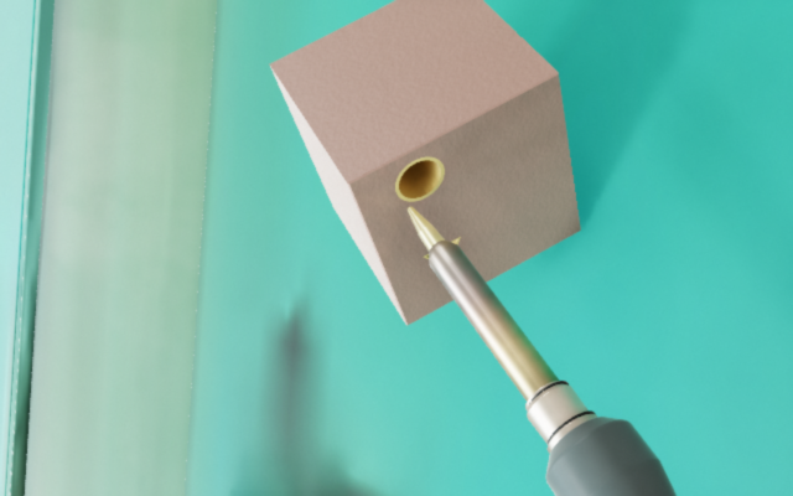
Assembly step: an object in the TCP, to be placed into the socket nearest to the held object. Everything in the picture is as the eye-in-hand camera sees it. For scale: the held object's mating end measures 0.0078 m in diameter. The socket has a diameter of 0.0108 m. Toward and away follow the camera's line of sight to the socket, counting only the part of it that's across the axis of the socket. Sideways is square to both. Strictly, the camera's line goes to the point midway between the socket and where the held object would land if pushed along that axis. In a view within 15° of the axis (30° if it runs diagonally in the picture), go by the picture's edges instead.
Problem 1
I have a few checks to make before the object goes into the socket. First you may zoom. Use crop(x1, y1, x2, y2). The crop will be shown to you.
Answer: crop(320, 90, 500, 270)
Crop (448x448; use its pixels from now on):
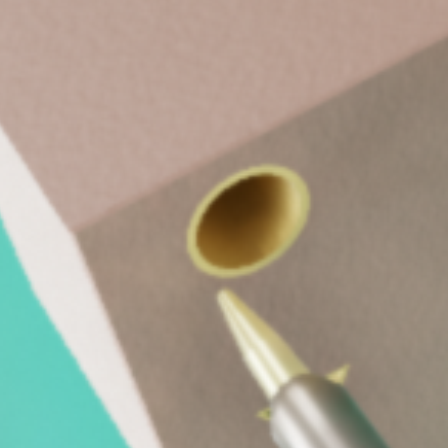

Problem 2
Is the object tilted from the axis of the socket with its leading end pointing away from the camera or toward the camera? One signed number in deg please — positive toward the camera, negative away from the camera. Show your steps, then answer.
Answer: If it were straight, the object would be seen about 48° from end-on
It's seen about 55° from end-on
Its tail end leans 55 - 48 = 7° away from the camera, so its leading end points toward the camera
Answer: 7

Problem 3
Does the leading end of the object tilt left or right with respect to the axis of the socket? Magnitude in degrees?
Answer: Left, 1°

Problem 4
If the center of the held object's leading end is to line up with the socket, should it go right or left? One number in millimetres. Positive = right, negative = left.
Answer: 5.9

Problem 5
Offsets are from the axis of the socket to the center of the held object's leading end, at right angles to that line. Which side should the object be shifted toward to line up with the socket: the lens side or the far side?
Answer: the lens side

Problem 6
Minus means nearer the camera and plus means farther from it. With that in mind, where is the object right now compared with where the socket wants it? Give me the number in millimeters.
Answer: +1.7 mm
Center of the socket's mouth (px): (248, 222)
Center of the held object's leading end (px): (220, 291)
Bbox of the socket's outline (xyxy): [196, 174, 300, 268]
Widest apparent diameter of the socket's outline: 116 px
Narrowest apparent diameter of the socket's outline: 79 px
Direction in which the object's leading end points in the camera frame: [-0.48, -0.69, 0.55]
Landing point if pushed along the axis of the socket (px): (205, 269)
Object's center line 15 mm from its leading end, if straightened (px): (292, 393)
